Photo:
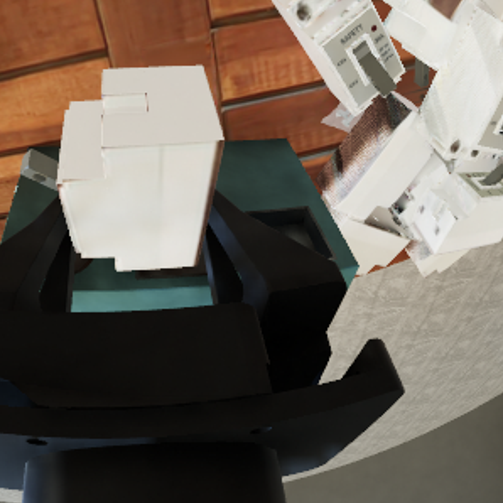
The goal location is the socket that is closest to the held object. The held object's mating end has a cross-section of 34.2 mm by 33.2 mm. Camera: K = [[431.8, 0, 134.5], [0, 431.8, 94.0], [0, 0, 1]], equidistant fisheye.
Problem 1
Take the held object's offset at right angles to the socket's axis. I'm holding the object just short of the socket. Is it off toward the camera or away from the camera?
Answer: It's off toward the camera.

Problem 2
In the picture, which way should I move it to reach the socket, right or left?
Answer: right

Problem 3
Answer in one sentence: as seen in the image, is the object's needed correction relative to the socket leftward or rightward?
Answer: Its needed correction is rightward.

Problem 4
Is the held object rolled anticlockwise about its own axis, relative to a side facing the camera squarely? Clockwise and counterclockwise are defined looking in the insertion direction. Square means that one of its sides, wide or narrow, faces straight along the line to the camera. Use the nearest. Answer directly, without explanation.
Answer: Yes

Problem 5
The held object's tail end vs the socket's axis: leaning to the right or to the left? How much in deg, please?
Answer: 0 degrees

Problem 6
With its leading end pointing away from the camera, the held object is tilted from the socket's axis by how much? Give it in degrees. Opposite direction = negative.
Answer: 16

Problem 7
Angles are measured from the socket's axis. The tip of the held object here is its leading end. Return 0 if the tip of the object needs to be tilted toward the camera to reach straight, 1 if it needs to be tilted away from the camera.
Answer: 0

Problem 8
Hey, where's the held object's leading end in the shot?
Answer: [154, 234]

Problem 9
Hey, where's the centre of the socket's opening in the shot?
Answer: [175, 244]

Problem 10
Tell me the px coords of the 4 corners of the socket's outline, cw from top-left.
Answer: [136, 220], [206, 216], [219, 271], [139, 276]

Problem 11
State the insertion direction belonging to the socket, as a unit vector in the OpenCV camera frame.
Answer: [0.01, 0.89, 0.45]

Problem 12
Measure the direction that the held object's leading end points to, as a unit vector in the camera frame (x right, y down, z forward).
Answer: [0.03, 0.74, 0.68]

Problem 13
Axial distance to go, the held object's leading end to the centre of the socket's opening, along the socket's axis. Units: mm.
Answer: 8.9 mm

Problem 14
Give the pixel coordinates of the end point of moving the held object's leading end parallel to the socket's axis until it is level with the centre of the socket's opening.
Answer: [153, 248]

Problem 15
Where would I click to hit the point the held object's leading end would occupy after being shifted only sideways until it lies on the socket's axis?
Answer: [176, 231]
